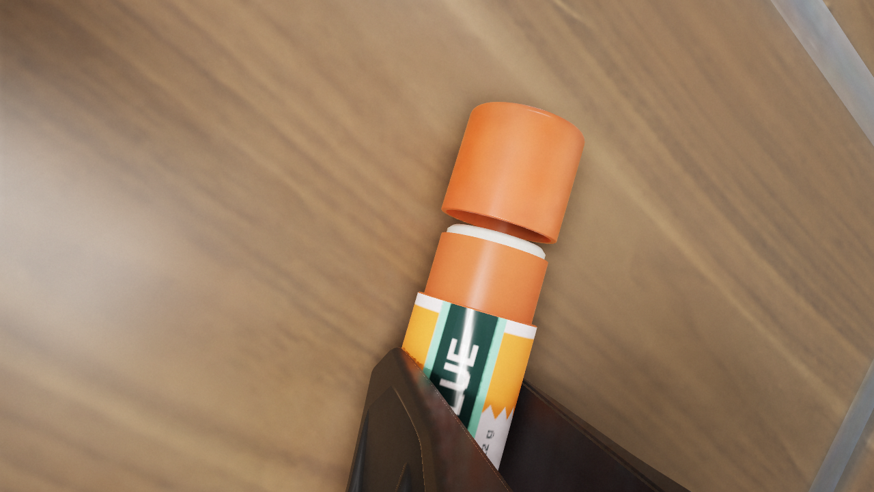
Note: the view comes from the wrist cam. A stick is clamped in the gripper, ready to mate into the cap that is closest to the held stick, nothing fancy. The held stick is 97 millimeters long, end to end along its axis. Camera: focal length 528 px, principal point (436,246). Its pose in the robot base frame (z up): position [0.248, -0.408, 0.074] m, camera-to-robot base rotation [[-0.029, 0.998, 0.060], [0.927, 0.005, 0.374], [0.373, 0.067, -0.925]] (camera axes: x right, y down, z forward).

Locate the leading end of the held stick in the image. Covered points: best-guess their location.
(497,237)
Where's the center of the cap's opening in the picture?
(497,226)
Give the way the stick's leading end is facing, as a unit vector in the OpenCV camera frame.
[0.28, -0.96, 0.08]
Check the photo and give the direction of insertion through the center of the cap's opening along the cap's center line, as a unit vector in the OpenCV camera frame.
[0.29, -0.96, 0.05]
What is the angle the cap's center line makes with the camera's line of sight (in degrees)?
83°
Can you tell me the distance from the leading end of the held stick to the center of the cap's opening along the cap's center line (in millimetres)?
2.7 mm
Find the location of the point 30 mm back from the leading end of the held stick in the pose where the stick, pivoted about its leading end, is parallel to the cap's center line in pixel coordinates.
(458,366)
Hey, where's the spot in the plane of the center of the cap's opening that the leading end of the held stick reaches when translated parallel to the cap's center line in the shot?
(500,226)
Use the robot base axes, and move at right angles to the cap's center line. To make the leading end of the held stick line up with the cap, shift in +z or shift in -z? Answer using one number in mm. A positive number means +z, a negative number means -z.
-2.0
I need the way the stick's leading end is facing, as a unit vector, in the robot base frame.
[-0.96, 0.29, -0.03]
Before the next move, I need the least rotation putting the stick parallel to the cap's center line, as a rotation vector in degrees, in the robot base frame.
[1, 2, 0]
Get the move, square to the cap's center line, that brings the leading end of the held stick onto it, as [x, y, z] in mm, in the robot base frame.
[0.1, 0.4, -2.0]
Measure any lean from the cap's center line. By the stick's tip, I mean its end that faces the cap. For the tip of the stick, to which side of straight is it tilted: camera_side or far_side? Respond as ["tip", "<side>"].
["tip", "far_side"]
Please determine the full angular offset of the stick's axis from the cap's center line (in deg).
2°
